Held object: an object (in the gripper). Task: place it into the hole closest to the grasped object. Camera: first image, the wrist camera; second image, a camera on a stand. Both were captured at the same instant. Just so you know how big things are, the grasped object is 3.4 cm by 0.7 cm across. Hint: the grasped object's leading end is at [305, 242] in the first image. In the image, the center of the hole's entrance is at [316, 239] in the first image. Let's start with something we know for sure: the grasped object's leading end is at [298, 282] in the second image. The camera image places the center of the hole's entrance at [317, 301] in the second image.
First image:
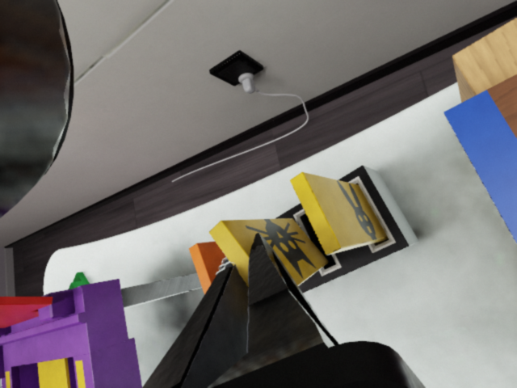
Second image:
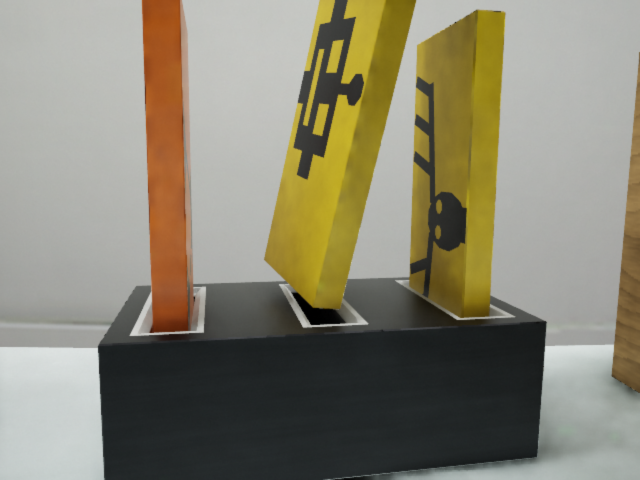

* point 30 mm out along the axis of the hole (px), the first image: [292, 243]
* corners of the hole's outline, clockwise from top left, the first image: [296, 216], [309, 208], [337, 265], [323, 272]
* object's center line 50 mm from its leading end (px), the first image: [280, 251]
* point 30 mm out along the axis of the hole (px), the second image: [318, 178]
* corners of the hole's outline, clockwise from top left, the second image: [285, 285], [322, 284], [358, 322], [310, 324]
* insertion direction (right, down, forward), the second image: [-0.01, 0.99, 0.14]
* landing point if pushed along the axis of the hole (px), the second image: [297, 301]
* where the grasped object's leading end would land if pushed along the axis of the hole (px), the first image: [309, 242]
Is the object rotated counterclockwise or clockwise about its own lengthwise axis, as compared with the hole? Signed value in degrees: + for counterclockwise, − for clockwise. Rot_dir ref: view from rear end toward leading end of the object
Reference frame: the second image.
13
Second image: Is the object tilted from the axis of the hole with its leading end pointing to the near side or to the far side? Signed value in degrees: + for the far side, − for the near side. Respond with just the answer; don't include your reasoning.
4
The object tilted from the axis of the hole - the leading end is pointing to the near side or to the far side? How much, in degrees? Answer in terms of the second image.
far side, 4°
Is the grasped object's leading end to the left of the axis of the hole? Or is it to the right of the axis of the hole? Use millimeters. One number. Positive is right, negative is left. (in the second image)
-4.8
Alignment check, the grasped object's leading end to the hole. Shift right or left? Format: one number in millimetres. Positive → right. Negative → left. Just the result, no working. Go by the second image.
4.8
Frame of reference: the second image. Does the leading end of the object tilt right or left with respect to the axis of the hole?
left
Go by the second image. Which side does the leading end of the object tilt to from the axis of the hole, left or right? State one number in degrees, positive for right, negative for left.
-12
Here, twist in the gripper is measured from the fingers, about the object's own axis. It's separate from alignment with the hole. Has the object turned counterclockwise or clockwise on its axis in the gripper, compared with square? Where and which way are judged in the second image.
counterclockwise
